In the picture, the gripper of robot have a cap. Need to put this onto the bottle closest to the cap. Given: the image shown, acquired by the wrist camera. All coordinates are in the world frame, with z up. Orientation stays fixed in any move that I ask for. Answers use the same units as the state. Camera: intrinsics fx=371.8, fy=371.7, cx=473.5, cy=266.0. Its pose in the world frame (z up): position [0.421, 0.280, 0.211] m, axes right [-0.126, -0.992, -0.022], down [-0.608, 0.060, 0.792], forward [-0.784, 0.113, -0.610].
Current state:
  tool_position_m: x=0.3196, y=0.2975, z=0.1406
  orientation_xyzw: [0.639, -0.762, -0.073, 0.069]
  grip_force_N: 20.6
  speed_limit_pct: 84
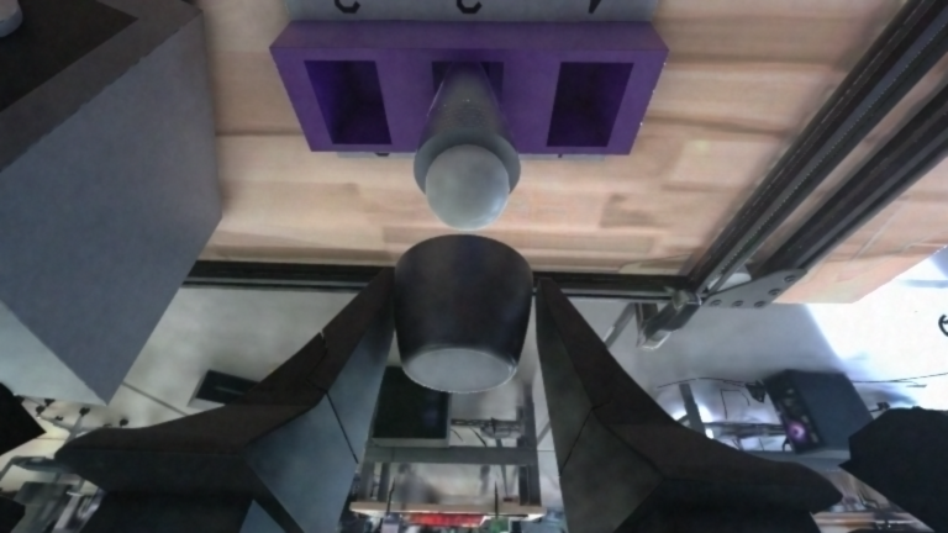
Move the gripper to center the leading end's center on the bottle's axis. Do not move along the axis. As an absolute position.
x=0.3198, y=0.2977, z=0.1406

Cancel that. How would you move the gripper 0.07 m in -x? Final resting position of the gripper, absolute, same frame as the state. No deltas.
x=0.2496, y=0.2975, z=0.1406
